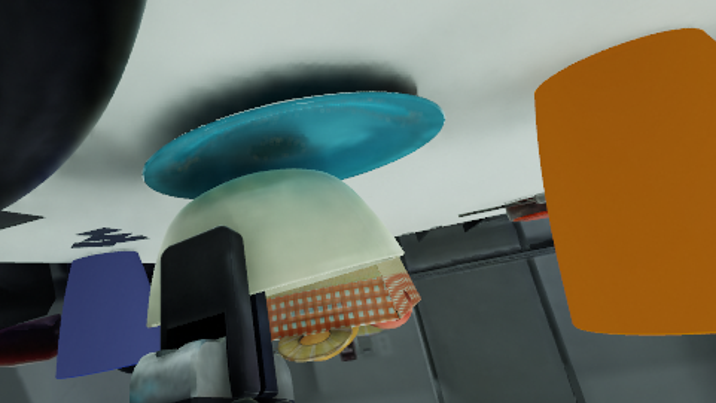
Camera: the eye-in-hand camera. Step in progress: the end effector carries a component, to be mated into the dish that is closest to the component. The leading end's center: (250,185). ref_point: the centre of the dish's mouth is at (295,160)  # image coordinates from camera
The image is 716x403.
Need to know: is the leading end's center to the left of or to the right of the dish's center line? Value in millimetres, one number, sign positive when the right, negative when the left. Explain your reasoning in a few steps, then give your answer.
Leading end at (250,185), dish at (295,160)
Gap along the axis ≈ 4.1 mm
Pushed straight in, it lands at (248,174)
Its miss has a component of 48.7 px to the left
Scale that way ≈ 2.92 px/mm
Offset = 48.7 / 2.92 = 16.7 mm
Answer: -16.7
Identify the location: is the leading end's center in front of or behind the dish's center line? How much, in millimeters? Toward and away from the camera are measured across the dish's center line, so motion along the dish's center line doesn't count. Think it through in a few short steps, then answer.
Leading end at (250,185), dish at (295,160)
Gap along the axis ≈ 4.1 mm
Pushed straight in, it lands at (248,174)
Its miss has a component of 4.2 px away from the viewer
Scale that way ≈ 0.76 px/mm
Offset = 4.2 / 0.76 = 5.5 mm
Answer: 5.5 mm behind
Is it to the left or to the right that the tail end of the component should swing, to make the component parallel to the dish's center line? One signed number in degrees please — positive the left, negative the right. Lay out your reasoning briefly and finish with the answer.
Leading end at (250,185)
30 mm back along its center line: (273,272)
If it were straight, that would be at (266,274)
The difference has a component of 7.7 px to the right
At about 3.08 px/mm, that's 7.7 / 3.08 = 2.5 mm
Its tail end leans asin(2.5 / 30) = 5° that way, so its leading end points to the left
Answer: 5
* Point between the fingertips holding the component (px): (209,244)
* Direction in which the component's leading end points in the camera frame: [-0.26, -0.91, 0.32]
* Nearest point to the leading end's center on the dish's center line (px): (298,172)
